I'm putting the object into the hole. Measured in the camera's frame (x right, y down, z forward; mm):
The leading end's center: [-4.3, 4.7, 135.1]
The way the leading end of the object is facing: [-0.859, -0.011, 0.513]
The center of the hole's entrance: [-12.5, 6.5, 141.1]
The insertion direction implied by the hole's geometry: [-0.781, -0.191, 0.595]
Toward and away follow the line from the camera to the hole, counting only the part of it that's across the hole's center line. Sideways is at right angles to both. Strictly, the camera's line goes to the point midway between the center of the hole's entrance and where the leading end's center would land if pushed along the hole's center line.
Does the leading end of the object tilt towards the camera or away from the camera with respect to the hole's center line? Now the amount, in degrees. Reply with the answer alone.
towards, 4 degrees

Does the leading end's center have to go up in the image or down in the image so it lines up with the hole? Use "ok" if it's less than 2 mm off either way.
down

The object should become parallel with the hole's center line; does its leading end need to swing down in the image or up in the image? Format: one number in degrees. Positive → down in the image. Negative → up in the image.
-11
